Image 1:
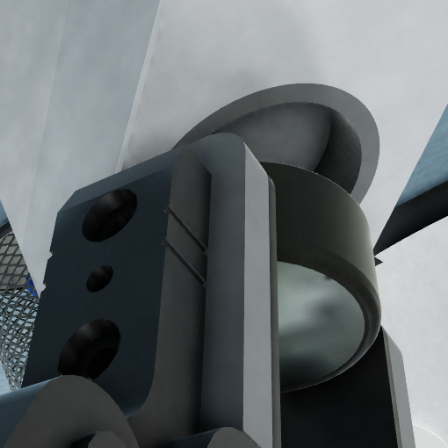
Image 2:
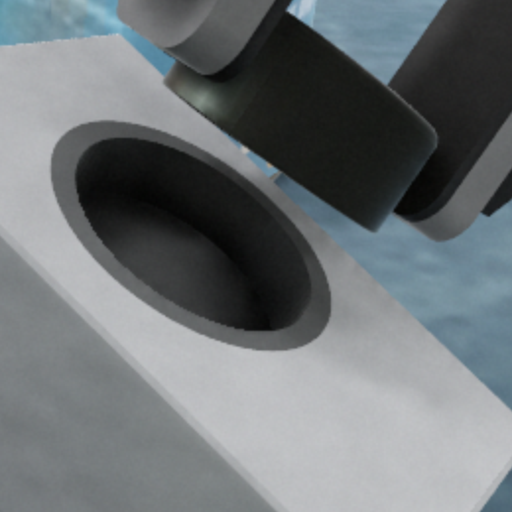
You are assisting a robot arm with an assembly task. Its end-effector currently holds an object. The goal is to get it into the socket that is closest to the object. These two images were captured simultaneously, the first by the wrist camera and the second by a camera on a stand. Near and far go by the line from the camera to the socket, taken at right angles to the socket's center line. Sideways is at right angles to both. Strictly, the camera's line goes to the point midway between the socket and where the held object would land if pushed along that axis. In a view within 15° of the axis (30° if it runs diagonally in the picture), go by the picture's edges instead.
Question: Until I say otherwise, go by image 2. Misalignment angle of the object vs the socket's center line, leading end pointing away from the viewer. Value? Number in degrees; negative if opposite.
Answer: -24
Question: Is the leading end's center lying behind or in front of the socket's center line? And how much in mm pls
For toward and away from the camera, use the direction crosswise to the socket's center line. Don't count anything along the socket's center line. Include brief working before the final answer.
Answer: Image 2: leading end at (266, 165), socket at (199, 231)
Image 1: leading end at (250, 240), socket at (262, 194)
Let g be the gap along the axis, d the offset away from image 2's camera, and s the offset to the right in image 2
s ≈ 1.7 mm
In image 2 it looks 10.7 mm out along the axis: 0.87 g + 0.49 d = 10.7
In image 1 it looks -4.6 mm across the axis (right is positive): -0.89 d + 0.45 s = -4.6
Solving: g = 8.9 mm, d = 6.0 mm
Final answer: 6.0 mm behind
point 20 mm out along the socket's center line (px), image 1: (333, 296)
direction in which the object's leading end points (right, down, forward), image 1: [0.06, -0.70, 0.71]
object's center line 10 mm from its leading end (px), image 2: (317, 94)
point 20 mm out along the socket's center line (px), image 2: (295, 97)
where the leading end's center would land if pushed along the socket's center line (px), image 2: (226, 219)
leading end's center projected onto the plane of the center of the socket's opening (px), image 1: (222, 197)
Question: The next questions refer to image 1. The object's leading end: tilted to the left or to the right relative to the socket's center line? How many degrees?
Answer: 22° right
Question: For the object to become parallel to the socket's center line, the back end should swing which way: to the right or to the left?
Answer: right
